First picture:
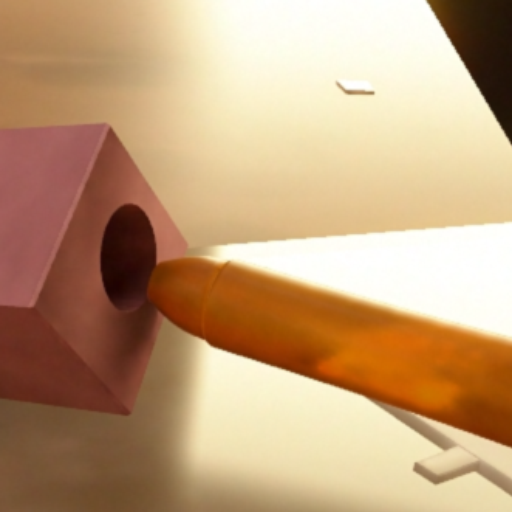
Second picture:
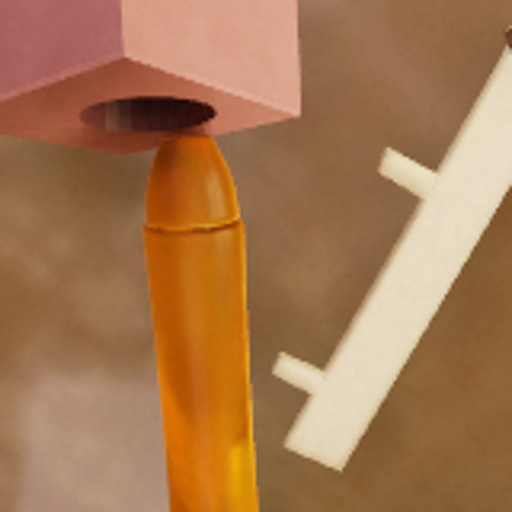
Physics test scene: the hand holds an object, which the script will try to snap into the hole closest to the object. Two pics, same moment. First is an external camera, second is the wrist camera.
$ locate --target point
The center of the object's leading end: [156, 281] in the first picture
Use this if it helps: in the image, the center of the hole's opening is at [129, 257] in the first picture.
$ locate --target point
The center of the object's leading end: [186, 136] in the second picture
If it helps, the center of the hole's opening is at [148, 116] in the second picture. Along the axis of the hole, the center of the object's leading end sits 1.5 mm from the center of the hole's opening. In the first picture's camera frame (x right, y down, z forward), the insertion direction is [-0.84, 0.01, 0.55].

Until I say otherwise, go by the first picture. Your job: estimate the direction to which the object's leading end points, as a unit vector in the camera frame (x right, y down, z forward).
[-0.85, -0.23, 0.47]

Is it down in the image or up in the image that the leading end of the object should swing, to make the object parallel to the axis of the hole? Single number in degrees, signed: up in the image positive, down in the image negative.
-13

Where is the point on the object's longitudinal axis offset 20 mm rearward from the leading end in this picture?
[276, 318]

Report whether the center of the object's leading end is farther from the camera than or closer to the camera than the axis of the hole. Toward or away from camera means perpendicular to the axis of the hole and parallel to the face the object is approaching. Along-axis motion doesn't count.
farther

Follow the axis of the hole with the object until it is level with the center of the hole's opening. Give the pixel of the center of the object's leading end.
[148, 281]

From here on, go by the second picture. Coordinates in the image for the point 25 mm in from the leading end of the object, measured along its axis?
[199, 319]

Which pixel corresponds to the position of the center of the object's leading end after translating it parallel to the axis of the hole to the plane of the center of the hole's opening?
[185, 125]

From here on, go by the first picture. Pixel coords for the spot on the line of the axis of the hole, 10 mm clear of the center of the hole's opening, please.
[188, 259]

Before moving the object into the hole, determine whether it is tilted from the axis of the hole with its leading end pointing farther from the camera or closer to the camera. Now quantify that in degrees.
6° closer

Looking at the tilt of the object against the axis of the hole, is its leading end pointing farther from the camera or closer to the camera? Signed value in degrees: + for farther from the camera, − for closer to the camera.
-6

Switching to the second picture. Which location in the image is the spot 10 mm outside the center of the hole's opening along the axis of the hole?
[153, 199]

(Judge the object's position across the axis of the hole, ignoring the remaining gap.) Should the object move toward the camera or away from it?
toward

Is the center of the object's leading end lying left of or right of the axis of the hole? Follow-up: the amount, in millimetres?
4.6 mm right

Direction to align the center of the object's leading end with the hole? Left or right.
left
